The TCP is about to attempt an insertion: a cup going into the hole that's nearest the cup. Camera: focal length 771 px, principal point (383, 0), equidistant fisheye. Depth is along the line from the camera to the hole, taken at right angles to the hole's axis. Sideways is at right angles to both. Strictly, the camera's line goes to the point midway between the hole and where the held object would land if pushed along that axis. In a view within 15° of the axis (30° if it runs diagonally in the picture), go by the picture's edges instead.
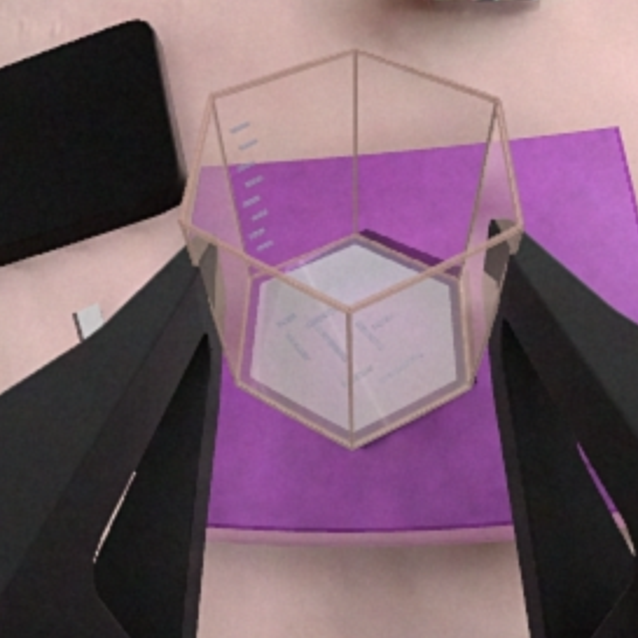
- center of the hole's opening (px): (365, 332)
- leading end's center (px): (354, 334)
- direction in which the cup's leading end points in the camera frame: [-0.02, 0.83, 0.55]
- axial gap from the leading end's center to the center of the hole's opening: 11.9 mm
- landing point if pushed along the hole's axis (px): (366, 358)

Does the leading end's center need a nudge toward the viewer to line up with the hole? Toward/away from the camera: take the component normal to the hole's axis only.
no

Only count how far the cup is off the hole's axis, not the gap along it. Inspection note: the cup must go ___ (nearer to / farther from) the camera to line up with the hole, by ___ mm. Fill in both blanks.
Farther from, 4.9 mm

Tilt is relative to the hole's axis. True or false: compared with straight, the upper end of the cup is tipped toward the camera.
False

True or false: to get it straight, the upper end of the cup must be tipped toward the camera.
True

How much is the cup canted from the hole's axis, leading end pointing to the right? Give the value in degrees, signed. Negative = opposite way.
-13.0
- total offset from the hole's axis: 5.3 mm
